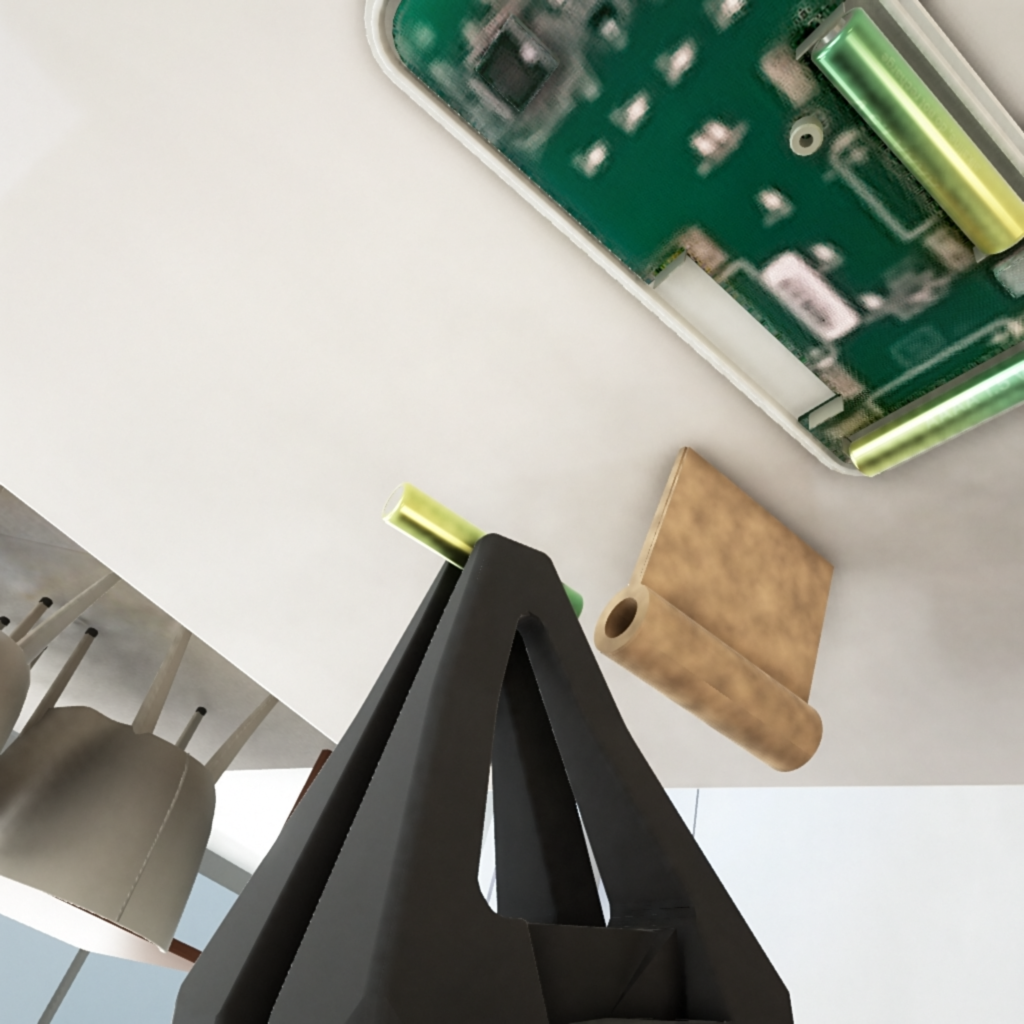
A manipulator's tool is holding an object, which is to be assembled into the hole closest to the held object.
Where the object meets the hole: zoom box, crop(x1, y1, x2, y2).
crop(550, 580, 690, 720)
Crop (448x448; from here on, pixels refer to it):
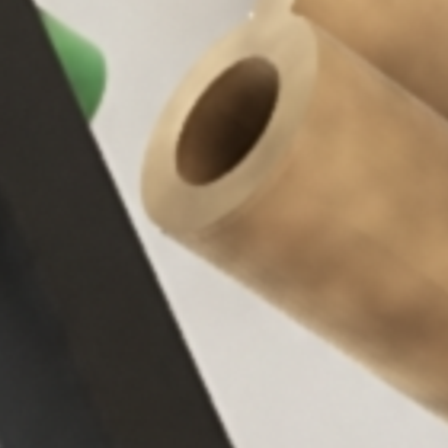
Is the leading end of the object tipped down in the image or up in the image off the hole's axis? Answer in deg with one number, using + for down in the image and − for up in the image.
-2
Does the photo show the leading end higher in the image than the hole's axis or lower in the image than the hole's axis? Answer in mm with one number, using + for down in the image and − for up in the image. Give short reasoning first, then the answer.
Leading end at [76, 109], hole at [226, 120]
Gap along the axis ≈ 8.9 mm
Pushed straight in, it lands at [186, 184]
Its miss has a component of 75.9 px down in the image
Scale that way ≈ 16.65 px/mm
Offset = 75.9 / 16.65 = 4.6 mm
Final answer: 4.6
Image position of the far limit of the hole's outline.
[196, 100]
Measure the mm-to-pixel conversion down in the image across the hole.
16.6
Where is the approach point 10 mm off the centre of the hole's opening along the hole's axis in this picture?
[103, 33]
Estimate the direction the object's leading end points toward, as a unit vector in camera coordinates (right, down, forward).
[0.76, 0.51, 0.41]
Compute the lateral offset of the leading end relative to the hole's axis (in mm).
4.6 mm
